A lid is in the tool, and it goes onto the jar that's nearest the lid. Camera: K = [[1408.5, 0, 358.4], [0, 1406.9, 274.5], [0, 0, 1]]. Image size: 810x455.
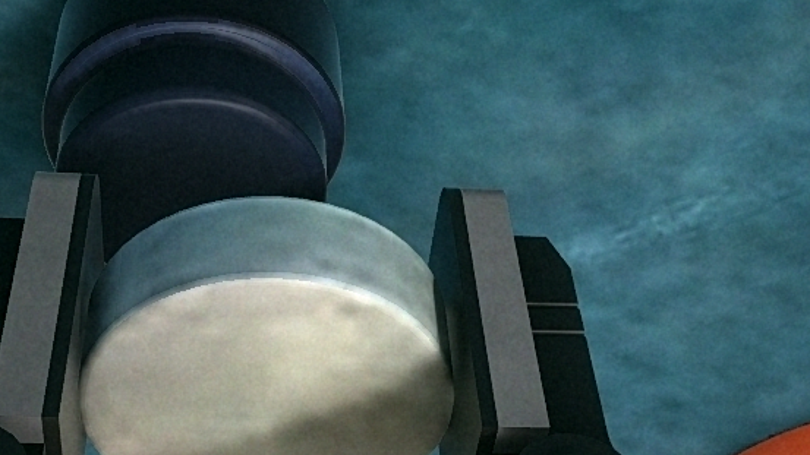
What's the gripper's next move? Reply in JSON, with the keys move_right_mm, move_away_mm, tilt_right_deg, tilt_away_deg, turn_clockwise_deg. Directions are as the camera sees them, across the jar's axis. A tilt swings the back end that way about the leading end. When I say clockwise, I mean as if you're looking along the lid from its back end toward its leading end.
{"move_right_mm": -9.5, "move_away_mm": 4.4, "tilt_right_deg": 0, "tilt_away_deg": 1, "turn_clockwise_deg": 0}
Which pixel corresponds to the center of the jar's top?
[191, 201]
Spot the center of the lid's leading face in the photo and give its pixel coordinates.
[267, 325]
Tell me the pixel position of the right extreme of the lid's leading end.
[444, 330]
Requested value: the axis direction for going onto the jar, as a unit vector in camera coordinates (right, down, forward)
[-0.04, -0.71, 0.70]
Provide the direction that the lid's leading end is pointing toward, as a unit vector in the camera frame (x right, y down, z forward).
[-0.04, -0.71, 0.71]
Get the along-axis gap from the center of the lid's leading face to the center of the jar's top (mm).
25 mm
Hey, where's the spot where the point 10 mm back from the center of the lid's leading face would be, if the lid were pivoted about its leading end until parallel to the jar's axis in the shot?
[267, 394]
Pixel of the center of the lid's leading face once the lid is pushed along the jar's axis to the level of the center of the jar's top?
[267, 178]
